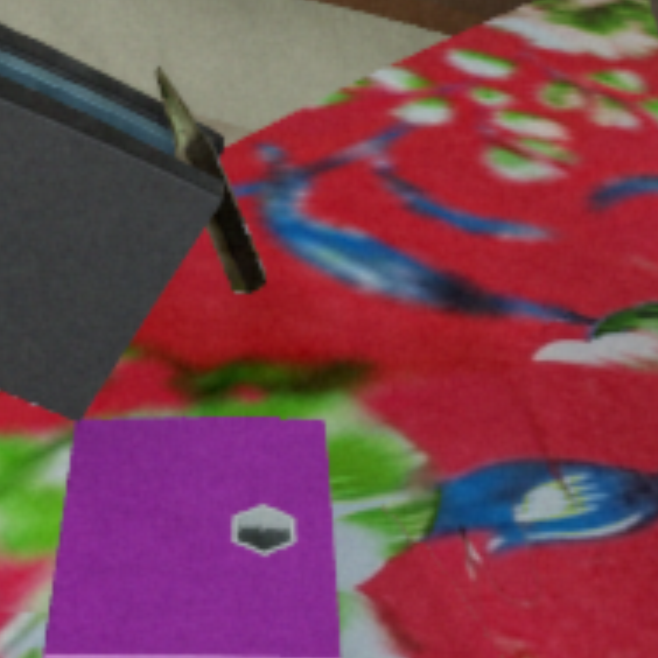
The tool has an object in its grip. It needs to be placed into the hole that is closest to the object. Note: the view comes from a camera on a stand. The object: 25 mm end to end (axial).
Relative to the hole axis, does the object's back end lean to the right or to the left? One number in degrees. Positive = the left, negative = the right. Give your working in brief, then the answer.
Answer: Lower end at (250, 285)
20 mm back along its center line: (178, 115)
If it were straight, that would be at (244, 112)
The difference has a component of 66.4 px to the left
At about 10.76 px/mm, that's 66.4 / 10.76 = 6.2 mm
Its back end leans asin(6.2 / 20) = 18° that way, so its lower end points to the right
So: +18

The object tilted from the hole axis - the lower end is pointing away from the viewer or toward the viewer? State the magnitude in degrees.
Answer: 5 deg toward

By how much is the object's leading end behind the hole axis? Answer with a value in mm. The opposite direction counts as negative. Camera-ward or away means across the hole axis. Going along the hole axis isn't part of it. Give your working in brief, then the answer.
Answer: Lower end at (250, 285), hole at (263, 529)
Gap along the axis ≈ 31.5 mm
Pushed straight in, it lands at (253, 503)
Its miss has a component of 25.7 px away from the viewer
Scale that way ≈ 5.7 px/mm
Offset = 25.7 / 5.7 = 4.5 mm
So: +4.5

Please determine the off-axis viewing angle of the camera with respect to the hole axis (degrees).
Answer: 46

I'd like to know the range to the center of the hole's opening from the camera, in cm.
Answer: 14.3 cm
